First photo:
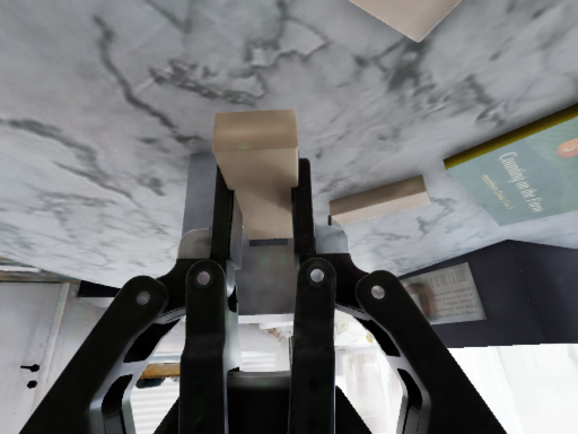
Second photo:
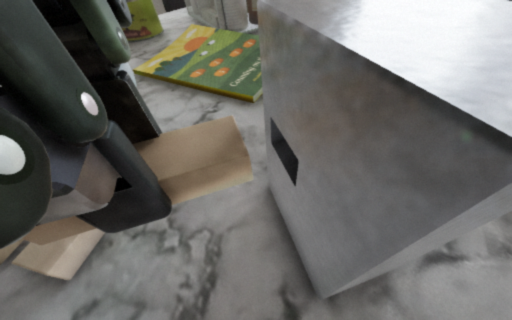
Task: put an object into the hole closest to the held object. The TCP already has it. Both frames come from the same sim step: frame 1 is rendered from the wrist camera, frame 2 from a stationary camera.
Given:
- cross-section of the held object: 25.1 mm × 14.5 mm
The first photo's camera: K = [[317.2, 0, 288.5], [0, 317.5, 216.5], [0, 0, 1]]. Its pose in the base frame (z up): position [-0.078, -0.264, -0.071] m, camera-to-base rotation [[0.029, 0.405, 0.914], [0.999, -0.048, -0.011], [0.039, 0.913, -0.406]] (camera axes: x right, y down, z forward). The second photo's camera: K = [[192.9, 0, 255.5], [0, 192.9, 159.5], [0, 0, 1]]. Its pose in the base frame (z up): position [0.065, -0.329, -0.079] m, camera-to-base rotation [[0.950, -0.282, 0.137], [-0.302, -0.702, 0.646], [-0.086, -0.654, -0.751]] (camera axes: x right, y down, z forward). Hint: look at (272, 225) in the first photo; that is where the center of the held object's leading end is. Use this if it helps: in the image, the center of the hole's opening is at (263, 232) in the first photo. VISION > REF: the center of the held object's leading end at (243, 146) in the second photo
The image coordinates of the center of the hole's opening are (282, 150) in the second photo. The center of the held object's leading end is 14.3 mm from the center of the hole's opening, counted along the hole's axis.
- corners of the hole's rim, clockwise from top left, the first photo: (240, 220), (286, 218), (287, 244), (239, 246)
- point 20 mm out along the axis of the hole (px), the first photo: (259, 218)
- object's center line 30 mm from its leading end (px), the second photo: (167, 167)
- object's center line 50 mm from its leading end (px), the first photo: (263, 173)
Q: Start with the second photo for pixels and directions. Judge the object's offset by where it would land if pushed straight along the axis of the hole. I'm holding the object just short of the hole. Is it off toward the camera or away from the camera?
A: It's off away from the camera.
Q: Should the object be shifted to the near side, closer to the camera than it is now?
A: Yes
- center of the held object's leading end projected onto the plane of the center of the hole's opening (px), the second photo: (276, 136)
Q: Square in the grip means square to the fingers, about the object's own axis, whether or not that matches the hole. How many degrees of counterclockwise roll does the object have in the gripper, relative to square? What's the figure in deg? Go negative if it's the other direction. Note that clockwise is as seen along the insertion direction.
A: 2
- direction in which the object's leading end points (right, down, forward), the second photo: [0.95, -0.28, 0.13]
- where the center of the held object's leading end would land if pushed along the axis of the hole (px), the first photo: (274, 235)
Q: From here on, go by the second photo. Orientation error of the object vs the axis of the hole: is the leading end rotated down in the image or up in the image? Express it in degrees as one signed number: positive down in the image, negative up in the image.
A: 0
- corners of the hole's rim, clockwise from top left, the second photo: (270, 115), (298, 160), (295, 187), (271, 143)
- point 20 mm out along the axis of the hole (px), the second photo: (234, 164)
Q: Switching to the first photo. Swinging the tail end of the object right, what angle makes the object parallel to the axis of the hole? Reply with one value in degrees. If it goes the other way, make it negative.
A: 0
